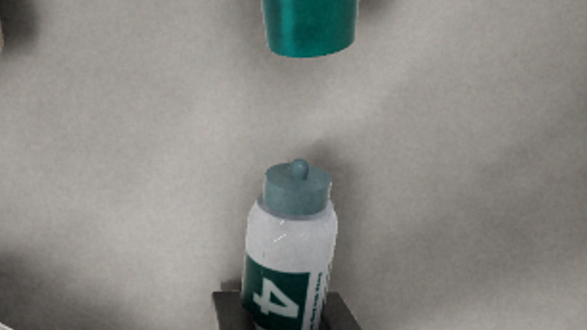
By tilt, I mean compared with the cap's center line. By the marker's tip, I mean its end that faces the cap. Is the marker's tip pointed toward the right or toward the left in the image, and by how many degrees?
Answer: Toward the right, 8°
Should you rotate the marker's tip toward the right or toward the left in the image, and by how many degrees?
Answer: Toward the left, 8°
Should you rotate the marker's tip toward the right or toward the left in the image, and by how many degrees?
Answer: Toward the left, 8°
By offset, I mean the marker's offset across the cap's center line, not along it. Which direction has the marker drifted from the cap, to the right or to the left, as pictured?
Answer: It has drifted to the left.
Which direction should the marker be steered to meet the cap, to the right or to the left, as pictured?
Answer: It should be steered to the right.
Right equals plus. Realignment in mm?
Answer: 2 mm
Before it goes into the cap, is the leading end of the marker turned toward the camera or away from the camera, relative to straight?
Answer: away
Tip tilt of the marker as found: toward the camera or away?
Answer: As found, the tip is tilted 5° away from the camera.
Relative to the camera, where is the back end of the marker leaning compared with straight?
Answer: Toward the camera
